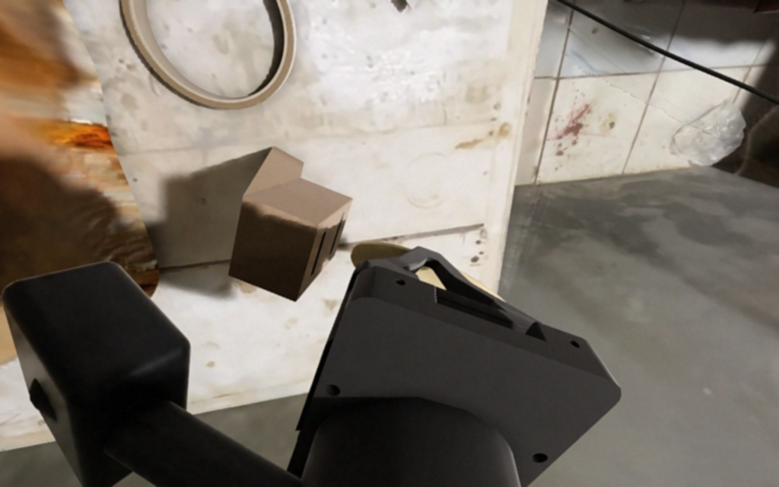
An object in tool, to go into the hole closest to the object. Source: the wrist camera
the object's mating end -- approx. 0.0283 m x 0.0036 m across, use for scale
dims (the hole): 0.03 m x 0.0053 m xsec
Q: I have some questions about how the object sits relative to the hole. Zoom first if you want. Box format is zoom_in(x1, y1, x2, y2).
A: zoom_in(280, 150, 430, 300)
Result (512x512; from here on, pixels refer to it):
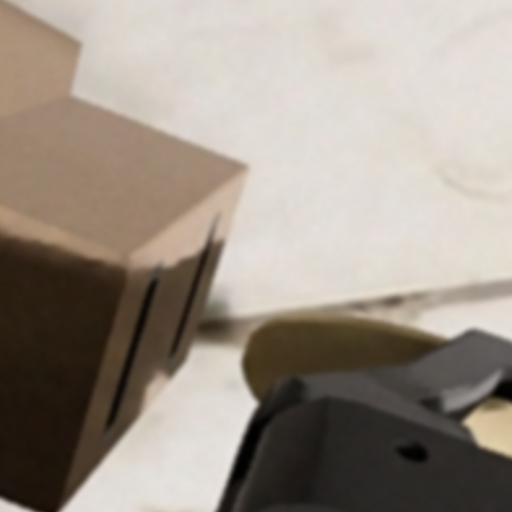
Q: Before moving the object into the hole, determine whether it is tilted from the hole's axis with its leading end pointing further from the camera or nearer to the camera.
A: further
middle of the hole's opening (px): [130, 356]
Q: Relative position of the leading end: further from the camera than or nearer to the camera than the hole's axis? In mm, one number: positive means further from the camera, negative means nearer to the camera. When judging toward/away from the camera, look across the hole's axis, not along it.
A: -5.6
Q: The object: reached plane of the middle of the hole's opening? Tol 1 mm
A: no
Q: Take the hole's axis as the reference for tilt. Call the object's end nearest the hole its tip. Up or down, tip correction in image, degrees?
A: Down 2.6°
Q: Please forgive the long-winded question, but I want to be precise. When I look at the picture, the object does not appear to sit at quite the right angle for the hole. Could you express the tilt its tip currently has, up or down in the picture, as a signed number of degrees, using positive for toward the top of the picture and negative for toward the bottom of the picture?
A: +2.6°
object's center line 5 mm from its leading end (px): [274, 358]
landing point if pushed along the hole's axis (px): [144, 305]
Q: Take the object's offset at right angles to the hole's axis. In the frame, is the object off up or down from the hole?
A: up
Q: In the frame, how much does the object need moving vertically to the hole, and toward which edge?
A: 8.9 mm, toward the bottom edge
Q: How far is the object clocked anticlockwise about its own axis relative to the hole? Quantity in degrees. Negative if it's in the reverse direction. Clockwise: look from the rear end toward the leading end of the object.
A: 0.7
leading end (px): [247, 346]
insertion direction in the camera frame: [-0.93, -0.37, 0.01]
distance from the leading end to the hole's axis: 10.5 mm
